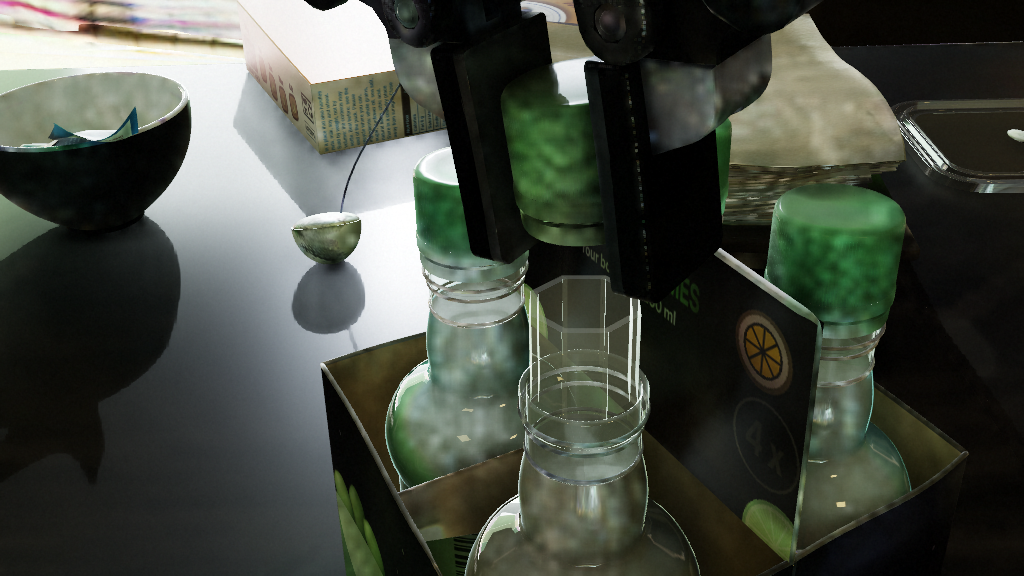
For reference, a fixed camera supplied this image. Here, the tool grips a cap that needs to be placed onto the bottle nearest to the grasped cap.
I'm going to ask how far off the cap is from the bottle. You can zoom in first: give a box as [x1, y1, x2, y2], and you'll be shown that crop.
[390, 30, 770, 410]
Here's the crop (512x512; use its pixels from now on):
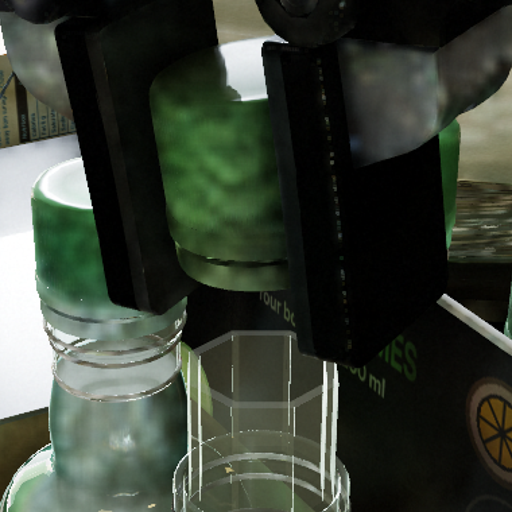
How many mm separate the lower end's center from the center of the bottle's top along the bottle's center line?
18.1 mm
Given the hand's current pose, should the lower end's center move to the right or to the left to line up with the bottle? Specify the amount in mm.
Left, 1.8 mm
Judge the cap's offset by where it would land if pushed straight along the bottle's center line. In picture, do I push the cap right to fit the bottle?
No
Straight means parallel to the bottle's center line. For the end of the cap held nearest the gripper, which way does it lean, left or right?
left
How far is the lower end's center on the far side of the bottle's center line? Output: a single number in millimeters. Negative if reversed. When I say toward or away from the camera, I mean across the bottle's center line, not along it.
-0.6
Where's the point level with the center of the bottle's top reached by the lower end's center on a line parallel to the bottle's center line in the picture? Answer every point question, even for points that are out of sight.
(276,369)
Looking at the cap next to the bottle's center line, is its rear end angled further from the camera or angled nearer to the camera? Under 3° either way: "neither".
neither
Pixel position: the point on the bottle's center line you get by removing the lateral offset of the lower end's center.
(263,242)
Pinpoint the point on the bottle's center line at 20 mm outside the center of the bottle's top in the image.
(263,228)
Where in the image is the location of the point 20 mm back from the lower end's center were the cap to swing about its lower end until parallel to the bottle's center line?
(280,89)
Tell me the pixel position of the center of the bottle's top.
(262,367)
